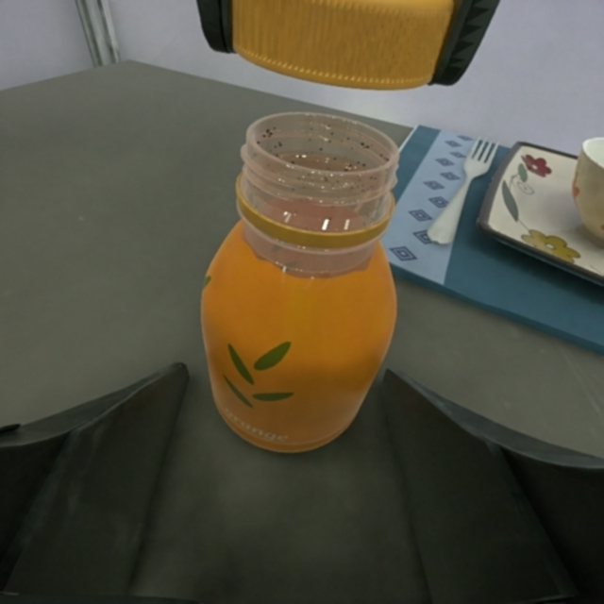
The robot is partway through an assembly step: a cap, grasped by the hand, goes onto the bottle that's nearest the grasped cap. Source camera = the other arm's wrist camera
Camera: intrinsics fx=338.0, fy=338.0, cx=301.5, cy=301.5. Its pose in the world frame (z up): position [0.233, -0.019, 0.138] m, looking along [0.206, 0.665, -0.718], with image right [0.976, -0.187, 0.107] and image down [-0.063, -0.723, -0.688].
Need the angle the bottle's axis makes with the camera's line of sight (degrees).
70 deg
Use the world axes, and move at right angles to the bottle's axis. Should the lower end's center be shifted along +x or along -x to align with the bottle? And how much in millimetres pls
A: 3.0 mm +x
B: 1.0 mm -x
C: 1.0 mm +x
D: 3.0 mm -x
B
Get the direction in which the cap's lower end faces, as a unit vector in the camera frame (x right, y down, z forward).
[-0.12, 0.68, 0.73]
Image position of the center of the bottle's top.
(323, 138)
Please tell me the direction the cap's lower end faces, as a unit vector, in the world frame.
[-0.01, 0.02, -1.00]
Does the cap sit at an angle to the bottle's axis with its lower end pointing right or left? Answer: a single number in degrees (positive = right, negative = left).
-1
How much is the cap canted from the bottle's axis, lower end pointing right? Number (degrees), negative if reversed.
-1
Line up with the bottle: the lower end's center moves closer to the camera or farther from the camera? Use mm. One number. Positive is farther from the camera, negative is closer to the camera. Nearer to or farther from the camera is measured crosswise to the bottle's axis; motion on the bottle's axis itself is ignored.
-5.2
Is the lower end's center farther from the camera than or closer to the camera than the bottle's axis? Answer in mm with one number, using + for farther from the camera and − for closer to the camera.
5.2
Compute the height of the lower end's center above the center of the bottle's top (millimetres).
14.1 mm
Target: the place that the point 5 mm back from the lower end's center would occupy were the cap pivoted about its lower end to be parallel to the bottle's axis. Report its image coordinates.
(338, 27)
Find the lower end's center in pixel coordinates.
(333, 58)
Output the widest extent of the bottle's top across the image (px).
156 px
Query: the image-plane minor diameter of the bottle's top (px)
59 px
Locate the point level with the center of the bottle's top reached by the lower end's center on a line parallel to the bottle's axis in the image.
(323, 130)
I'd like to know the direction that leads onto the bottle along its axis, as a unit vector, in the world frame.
[0.00, 0.00, -1.00]
